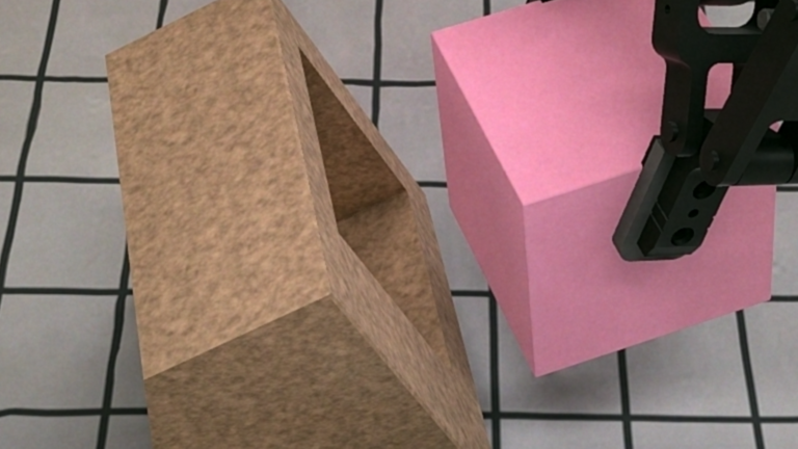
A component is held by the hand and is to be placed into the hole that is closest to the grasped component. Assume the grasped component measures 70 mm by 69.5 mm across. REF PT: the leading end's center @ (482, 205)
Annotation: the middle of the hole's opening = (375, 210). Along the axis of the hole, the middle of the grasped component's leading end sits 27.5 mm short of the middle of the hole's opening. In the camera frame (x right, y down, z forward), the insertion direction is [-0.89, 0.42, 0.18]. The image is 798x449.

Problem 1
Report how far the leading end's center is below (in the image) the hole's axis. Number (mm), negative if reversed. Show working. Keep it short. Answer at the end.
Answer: Leading end at (482, 205), hole at (375, 210)
Gap along the axis ≈ 27.5 mm
Pushed straight in, it lands at (392, 247)
Its miss has a component of 40.7 px down in the image
Scale that way ≈ 3.66 px/mm
Offset = 40.7 / 3.66 = 11.1 mm
Answer: 11.1
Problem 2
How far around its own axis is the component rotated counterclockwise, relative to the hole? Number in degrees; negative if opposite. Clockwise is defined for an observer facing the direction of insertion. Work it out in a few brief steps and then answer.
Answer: Across its leading end, its midline runs from (439, 122) to (528, 295)
Matched to the hole, that would run from (439, 123) to (528, 294)
So it's rolled about 1° counterclockwise
Answer: 1
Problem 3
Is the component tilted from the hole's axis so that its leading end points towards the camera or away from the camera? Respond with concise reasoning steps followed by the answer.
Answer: If it were straight, the component would be seen about 80° from end-on
It's seen about 101° from end-on
Its rear end leans 101 - 80 = 21° away from the camera, so its leading end points towards the camera
Answer: towards
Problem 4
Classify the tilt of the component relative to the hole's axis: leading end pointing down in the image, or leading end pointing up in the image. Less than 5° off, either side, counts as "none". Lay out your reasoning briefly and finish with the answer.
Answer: Leading end at (482, 205)
30 mm back along its center line: (584, 173)
If it were straight, that would be at (582, 159)
The difference has a component of 14.3 px down in the image
At about 3.69 px/mm, that's 14.3 / 3.69 = 3.9 mm
Its rear end leans asin(3.9 / 30) = 7° that way, so its leading end points up in the image
Answer: up
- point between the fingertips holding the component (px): (592, 157)
